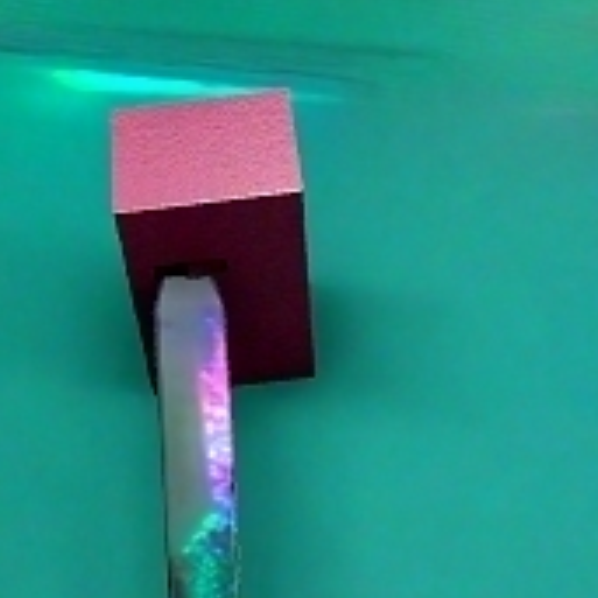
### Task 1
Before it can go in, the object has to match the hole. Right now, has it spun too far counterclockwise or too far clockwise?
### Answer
clockwise
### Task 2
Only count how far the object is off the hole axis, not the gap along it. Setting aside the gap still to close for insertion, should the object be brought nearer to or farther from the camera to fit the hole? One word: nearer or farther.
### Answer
nearer
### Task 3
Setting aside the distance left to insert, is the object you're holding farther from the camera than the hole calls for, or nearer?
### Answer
Farther
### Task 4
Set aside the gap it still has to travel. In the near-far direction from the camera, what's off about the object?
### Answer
It's too far from the camera.
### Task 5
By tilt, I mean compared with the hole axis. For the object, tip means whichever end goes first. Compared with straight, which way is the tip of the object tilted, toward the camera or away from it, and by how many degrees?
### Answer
Toward the camera, 2°
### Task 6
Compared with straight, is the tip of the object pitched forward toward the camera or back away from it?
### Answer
The tip is pitched forward toward the camera.
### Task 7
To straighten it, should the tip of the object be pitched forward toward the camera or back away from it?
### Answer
The tip should be pitched back away from the camera.
